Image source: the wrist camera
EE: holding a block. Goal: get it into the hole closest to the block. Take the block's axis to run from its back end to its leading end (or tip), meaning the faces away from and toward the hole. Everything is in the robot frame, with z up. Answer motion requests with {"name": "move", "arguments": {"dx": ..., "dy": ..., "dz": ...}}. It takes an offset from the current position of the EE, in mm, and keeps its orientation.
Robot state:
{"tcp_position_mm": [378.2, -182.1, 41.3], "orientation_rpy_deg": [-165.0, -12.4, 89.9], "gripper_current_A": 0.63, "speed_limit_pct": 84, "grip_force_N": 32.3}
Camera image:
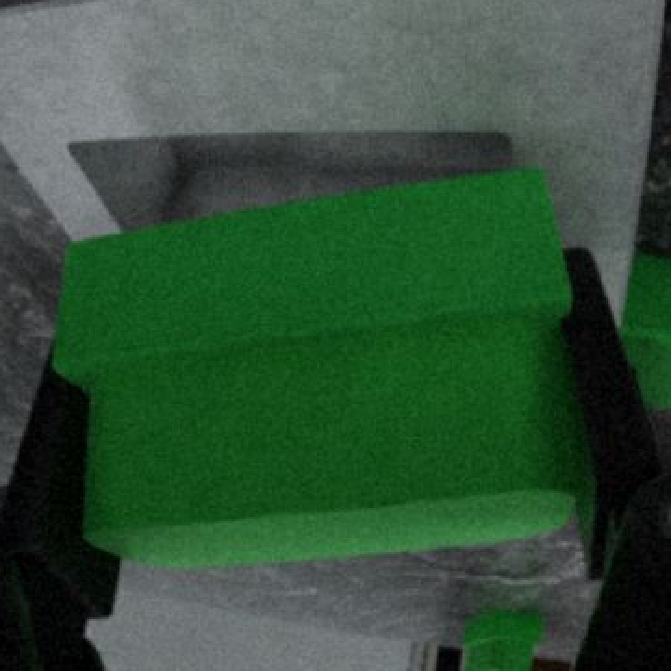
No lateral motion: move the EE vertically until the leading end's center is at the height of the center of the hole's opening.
{"name": "move", "arguments": {"dx": 0.0, "dy": 0.0, "dz": -10.2}}
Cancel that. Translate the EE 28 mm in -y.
{"name": "move", "arguments": {"dx": 0.0, "dy": -28.0, "dz": 0.0}}
